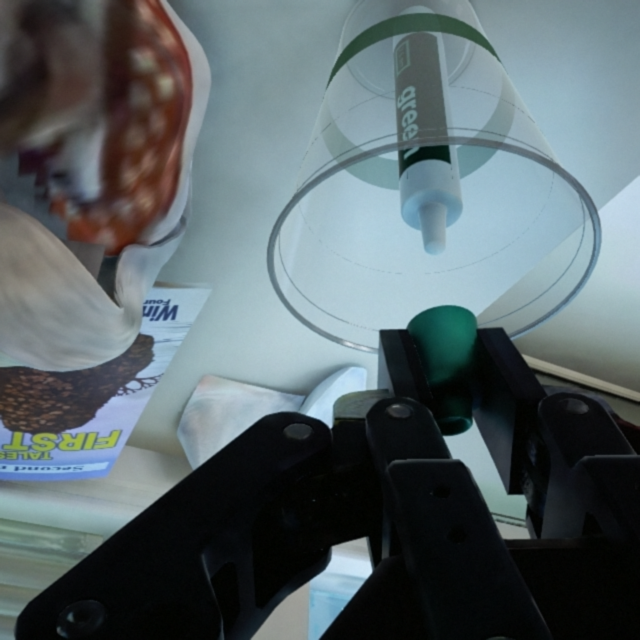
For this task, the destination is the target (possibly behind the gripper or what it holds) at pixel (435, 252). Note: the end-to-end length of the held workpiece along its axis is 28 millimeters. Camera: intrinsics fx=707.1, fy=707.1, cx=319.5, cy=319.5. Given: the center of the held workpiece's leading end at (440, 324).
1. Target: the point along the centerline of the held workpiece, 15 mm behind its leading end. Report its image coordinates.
(445, 377)
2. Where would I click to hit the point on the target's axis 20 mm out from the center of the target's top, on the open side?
(441, 309)
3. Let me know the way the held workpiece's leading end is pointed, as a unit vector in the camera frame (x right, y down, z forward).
[0.02, -0.81, 0.58]
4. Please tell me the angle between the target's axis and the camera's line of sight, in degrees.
49
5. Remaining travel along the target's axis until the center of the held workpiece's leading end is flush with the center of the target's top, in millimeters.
29.8 mm
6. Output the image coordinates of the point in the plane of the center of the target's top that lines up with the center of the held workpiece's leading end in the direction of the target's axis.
(431, 234)
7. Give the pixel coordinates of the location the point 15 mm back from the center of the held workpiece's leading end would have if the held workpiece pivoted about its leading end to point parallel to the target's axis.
(445, 377)
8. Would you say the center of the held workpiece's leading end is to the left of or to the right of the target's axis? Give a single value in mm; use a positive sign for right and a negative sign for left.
-0.6
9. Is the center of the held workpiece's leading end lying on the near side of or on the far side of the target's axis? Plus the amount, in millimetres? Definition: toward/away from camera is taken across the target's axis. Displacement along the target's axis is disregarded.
7.1 mm to the near side
